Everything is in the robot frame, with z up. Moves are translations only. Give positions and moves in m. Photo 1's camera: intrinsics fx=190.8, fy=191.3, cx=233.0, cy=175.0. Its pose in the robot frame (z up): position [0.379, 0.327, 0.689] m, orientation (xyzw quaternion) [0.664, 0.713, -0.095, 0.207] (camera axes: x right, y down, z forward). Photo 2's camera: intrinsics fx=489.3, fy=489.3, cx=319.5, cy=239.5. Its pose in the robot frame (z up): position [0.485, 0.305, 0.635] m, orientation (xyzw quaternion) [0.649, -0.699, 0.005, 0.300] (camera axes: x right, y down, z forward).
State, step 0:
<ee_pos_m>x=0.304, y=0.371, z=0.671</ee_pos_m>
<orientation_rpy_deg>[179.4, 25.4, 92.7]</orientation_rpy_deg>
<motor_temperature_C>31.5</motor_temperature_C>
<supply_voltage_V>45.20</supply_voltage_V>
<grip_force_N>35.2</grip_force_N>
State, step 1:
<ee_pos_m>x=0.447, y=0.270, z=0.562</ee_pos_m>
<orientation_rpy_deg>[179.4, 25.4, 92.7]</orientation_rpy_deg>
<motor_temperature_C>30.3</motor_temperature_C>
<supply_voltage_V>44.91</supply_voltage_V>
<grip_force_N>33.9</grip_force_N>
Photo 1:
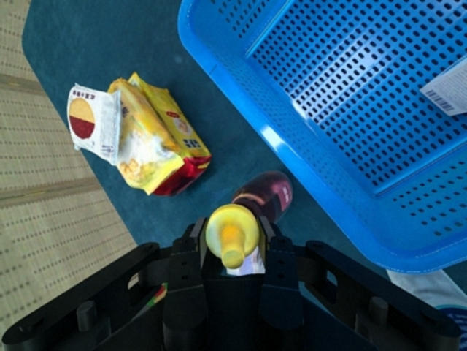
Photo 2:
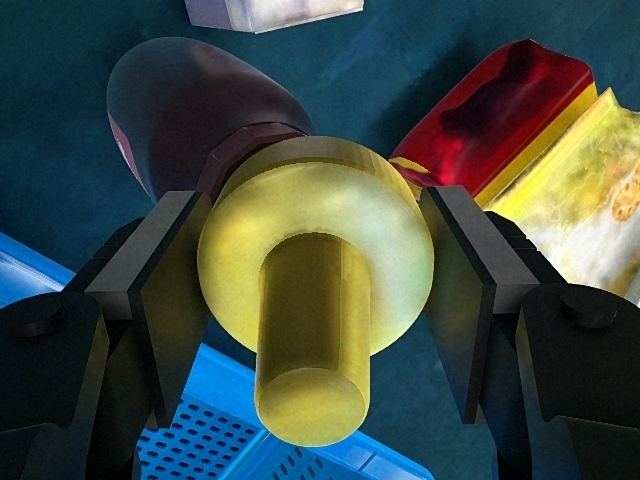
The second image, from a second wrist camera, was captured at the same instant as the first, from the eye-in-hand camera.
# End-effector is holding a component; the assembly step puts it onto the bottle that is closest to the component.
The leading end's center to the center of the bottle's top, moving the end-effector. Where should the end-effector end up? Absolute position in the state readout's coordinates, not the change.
x=0.447, y=0.270, z=0.544
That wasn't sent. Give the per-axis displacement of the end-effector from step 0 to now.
x=0.143, y=-0.101, z=-0.109
